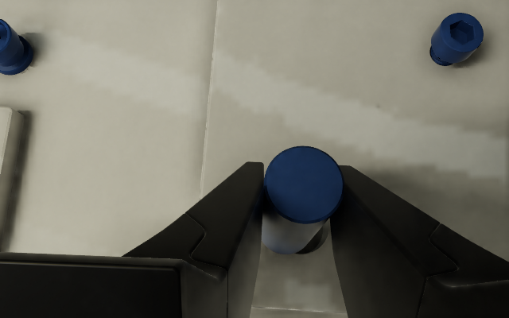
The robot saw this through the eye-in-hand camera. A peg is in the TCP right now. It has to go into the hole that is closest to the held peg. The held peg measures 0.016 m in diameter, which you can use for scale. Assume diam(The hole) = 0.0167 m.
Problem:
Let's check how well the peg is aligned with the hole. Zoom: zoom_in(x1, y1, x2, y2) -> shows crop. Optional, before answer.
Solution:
zoom_in(220, 160, 360, 300)
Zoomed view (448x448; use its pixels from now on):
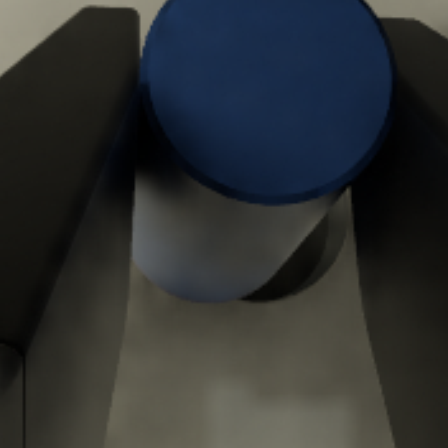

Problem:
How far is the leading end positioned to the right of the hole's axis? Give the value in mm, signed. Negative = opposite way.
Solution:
-5

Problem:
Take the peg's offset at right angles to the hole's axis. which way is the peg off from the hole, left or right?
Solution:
left

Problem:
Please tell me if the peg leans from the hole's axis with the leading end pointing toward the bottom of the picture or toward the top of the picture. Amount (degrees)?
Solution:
5 deg down

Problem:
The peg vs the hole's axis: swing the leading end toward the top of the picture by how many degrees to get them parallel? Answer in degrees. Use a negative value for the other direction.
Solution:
+5

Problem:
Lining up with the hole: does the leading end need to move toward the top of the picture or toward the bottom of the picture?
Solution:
up

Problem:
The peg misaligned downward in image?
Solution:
Yes

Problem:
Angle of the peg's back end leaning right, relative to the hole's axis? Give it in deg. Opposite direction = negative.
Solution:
+1

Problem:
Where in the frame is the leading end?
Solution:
(207, 216)

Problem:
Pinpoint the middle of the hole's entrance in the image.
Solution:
(257, 208)

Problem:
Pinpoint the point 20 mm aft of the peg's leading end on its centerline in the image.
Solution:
(227, 171)

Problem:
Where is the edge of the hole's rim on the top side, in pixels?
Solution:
(255, 118)

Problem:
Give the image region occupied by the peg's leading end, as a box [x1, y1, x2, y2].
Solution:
[120, 131, 294, 304]

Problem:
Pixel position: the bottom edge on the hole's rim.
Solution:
(259, 301)

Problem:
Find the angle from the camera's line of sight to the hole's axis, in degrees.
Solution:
8

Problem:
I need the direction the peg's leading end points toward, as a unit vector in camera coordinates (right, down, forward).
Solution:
[-0.02, 0.31, 0.95]

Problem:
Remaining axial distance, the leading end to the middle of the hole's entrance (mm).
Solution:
Can't tell exactly when looking along the axis: probably 0 to 3 mm. A side view would help.

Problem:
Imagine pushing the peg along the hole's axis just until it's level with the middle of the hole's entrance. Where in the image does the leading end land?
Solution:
(206, 217)

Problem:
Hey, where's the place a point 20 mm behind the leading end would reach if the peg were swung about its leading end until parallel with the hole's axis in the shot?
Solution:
(222, 193)

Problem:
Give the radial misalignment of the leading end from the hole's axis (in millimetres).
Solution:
5
